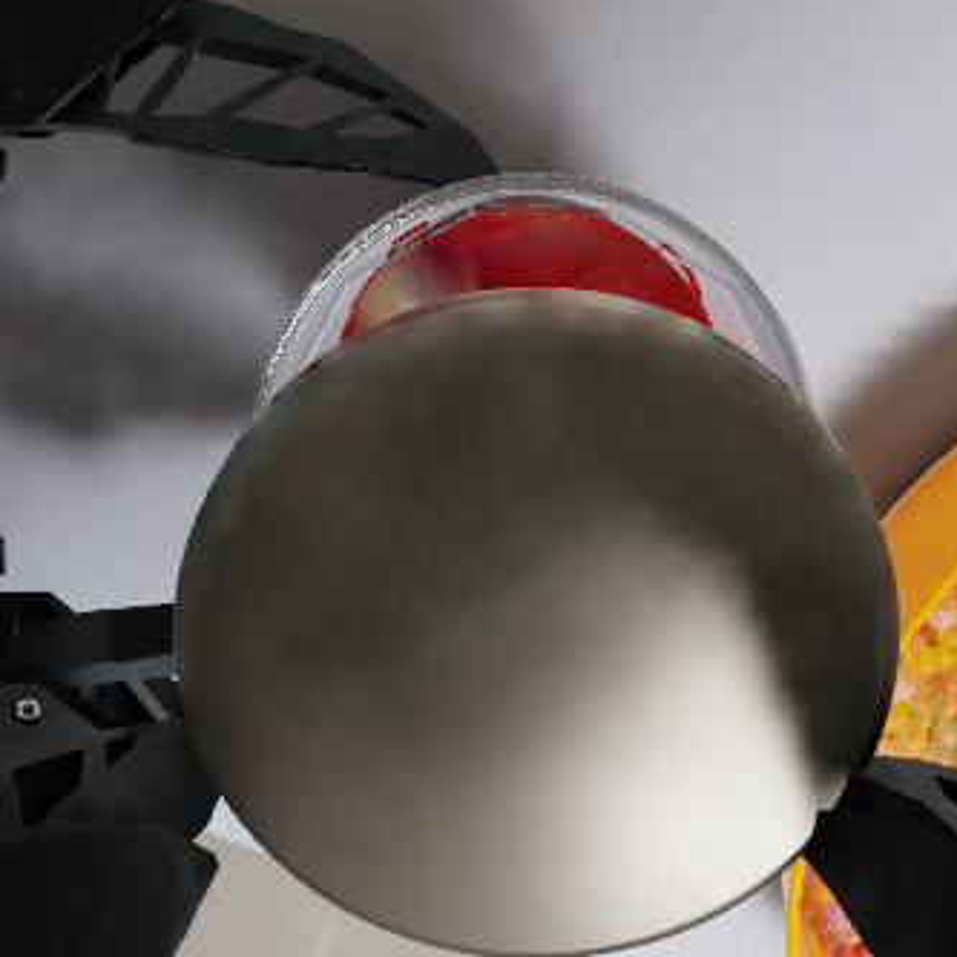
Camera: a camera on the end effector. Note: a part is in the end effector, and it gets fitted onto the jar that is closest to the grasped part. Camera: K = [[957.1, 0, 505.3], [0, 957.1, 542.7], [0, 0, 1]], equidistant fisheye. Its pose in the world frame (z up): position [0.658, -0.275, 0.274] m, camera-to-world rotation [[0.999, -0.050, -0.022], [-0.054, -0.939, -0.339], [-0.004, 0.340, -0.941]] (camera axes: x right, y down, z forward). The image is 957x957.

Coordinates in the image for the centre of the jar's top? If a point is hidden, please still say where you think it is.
(536, 477)
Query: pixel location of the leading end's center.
(536, 653)
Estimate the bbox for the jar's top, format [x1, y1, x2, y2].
[248, 178, 820, 732]
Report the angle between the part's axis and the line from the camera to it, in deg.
26
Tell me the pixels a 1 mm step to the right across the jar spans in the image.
7.1
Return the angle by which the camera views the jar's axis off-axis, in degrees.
16
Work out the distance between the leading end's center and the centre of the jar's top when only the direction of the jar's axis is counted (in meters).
0.027
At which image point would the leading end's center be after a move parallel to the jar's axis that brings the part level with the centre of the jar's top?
(531, 571)
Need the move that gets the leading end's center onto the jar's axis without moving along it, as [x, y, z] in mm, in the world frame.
[1.2, 14.0, 0.0]
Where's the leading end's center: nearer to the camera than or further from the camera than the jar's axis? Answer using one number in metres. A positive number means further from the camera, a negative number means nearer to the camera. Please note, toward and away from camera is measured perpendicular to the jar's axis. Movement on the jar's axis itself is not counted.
0.014
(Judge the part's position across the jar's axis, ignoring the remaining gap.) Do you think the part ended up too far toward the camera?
No
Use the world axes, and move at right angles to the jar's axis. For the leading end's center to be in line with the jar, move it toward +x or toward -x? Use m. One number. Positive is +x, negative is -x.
0.001
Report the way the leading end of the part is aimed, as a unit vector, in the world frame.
[0.02, 0.00, -1.00]
